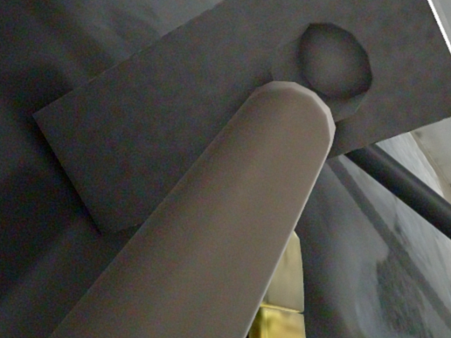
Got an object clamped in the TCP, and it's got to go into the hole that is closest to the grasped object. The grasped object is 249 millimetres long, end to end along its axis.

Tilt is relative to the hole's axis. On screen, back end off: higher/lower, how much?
Lower, 14°

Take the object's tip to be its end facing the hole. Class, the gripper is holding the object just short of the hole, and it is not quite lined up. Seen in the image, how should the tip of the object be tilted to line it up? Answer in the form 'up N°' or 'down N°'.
down 14°

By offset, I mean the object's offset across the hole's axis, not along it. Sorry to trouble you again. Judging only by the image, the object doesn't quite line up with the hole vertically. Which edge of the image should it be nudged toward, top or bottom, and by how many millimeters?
Top, 13.4 mm

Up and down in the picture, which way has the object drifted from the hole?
Down

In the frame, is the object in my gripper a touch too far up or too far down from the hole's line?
down

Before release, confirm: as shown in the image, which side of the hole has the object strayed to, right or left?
Left

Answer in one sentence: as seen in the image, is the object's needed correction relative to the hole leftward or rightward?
Its needed correction is rightward.

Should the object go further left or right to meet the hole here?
right
